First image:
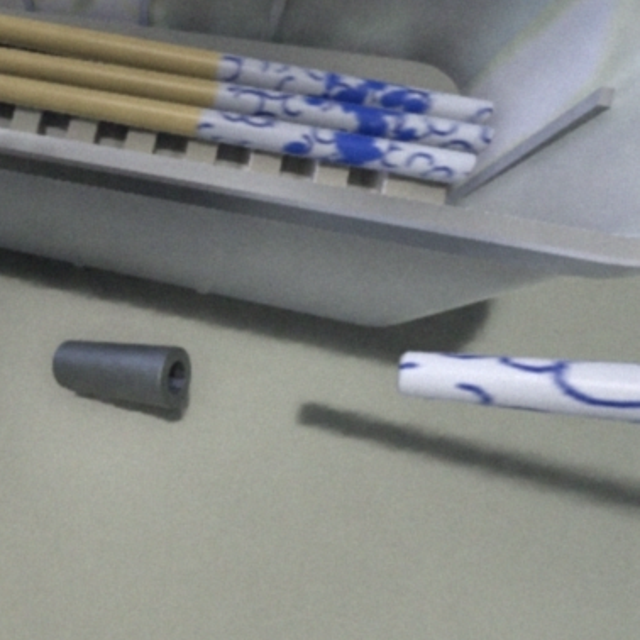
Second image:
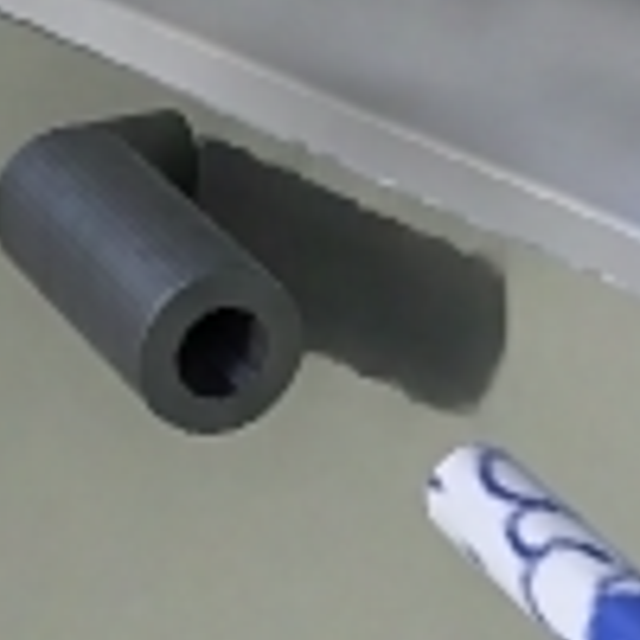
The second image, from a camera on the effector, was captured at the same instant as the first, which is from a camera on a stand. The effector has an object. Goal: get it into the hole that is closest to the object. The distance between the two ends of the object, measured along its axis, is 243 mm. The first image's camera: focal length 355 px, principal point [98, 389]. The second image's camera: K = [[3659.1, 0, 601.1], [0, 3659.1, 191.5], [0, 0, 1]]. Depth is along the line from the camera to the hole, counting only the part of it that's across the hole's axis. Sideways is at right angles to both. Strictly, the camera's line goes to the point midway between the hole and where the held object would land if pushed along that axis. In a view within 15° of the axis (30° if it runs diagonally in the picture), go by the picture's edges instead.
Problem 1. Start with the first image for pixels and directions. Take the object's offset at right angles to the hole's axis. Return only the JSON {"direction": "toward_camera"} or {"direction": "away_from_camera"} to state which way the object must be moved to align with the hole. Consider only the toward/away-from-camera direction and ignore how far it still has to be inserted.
{"direction": "toward_camera"}
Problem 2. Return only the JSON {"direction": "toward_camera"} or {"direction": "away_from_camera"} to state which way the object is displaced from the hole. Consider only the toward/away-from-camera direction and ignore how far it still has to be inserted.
{"direction": "away_from_camera"}
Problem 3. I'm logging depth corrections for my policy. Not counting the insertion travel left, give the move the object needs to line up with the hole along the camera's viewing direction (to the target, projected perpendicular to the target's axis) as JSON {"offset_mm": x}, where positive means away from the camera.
{"offset_mm": -3}
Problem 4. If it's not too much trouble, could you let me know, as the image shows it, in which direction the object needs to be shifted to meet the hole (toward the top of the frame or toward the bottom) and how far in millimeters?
Toward the bottom of the frame, 5 mm
